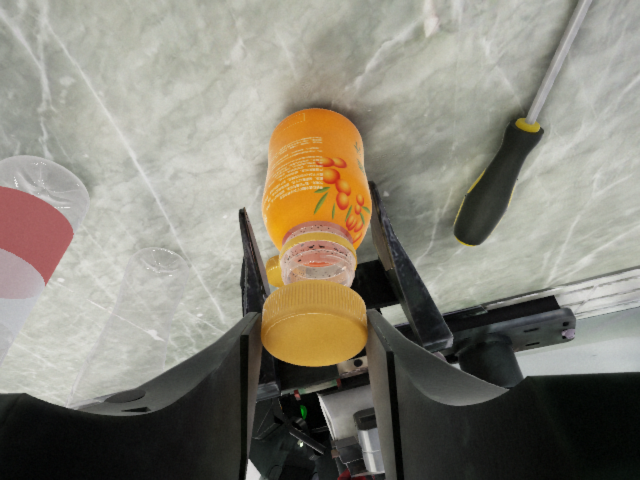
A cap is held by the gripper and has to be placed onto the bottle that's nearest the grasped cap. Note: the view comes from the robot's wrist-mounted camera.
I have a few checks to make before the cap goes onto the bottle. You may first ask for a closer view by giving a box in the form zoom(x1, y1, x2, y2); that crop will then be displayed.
zoom(170, 80, 430, 340)
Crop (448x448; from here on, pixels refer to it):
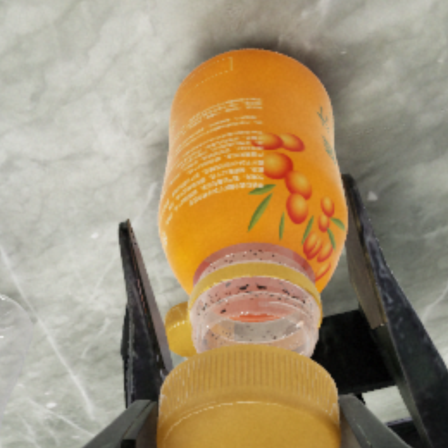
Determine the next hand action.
Tilt the cap's tail end 5° to the far side, pivoting on its leading end. Shift the cap 1.9 mm right and 22.9 mm to the far side. Then push it straight on.
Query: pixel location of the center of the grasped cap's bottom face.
(249, 401)
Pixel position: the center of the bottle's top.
(255, 347)
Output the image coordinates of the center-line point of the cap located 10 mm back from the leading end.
(249, 439)
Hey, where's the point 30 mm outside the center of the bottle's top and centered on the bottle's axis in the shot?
(257, 444)
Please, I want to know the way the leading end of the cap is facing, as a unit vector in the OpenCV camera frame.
[-0.01, -0.69, 0.72]
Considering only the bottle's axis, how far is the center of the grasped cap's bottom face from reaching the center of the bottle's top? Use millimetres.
30.7 mm
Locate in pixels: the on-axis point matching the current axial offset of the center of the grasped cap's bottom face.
(257, 446)
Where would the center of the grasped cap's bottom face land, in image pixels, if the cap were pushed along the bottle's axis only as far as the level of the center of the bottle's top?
(247, 297)
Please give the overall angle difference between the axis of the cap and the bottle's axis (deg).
5°
